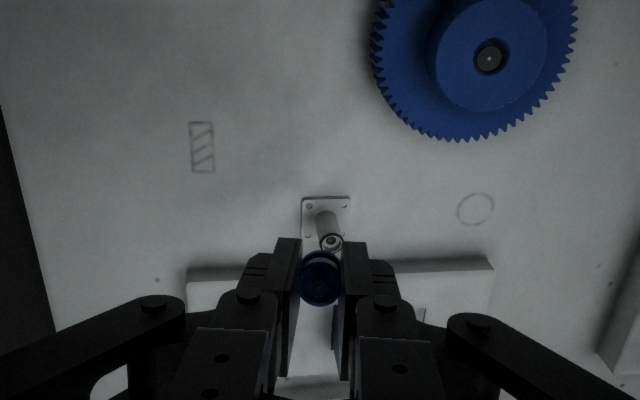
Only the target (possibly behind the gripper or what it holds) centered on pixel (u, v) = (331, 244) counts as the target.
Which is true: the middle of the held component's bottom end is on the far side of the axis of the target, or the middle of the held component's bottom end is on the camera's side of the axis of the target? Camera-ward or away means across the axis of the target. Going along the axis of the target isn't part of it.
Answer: Camera's side

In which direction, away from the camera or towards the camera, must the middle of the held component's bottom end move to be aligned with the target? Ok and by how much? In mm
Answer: Away, 5.9 mm

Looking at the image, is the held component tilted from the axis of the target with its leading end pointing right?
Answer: Yes

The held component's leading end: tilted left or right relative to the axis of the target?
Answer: Right

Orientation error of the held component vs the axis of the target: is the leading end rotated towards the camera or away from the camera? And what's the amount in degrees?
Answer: Away, 25°

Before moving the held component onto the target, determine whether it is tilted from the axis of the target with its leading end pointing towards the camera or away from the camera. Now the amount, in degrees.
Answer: Away, 25°

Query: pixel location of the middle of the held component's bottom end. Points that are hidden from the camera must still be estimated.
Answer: [320, 272]

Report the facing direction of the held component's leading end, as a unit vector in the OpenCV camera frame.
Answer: [0.03, -0.10, 0.99]

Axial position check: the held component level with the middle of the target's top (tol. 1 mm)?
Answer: No

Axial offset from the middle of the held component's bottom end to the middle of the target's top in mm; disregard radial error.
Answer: 21.1 mm

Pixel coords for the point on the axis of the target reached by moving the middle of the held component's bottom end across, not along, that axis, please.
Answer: [342, 283]

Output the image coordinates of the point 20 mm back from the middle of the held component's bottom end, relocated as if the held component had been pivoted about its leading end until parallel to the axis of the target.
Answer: [330, 317]
